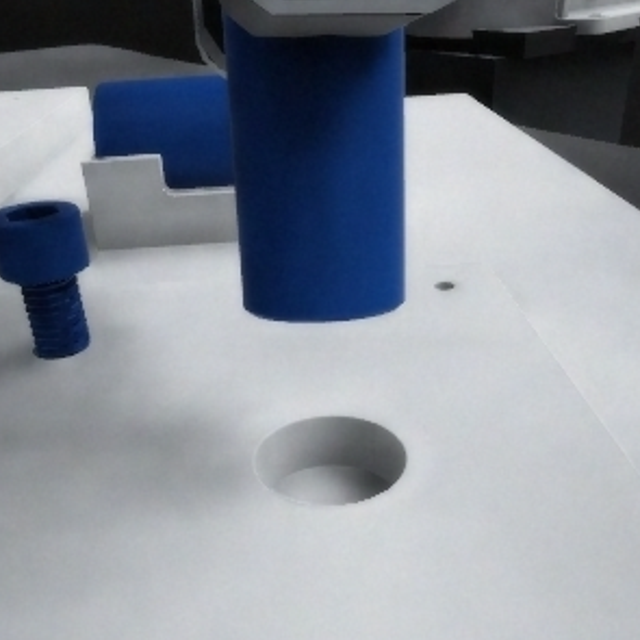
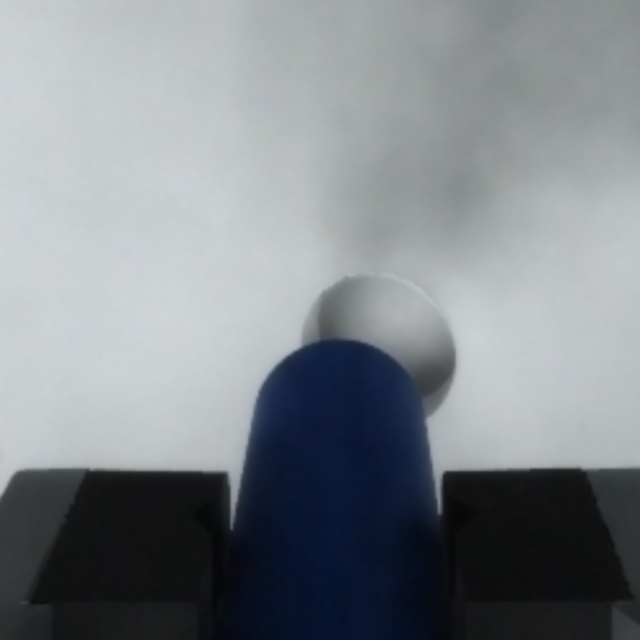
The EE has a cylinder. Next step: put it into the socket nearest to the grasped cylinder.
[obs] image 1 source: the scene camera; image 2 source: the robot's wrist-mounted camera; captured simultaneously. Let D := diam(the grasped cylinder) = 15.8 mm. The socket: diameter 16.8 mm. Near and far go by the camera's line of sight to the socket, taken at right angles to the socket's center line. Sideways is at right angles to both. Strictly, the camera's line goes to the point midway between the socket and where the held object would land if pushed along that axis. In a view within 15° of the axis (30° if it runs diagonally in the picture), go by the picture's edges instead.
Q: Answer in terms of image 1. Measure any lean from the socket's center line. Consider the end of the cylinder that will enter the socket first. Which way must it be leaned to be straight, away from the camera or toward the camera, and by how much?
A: Away from the camera, 13°
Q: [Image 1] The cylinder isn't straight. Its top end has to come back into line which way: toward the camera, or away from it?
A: toward
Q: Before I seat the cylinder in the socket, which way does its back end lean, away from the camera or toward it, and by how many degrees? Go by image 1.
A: Away from the camera, by 13 degrees.
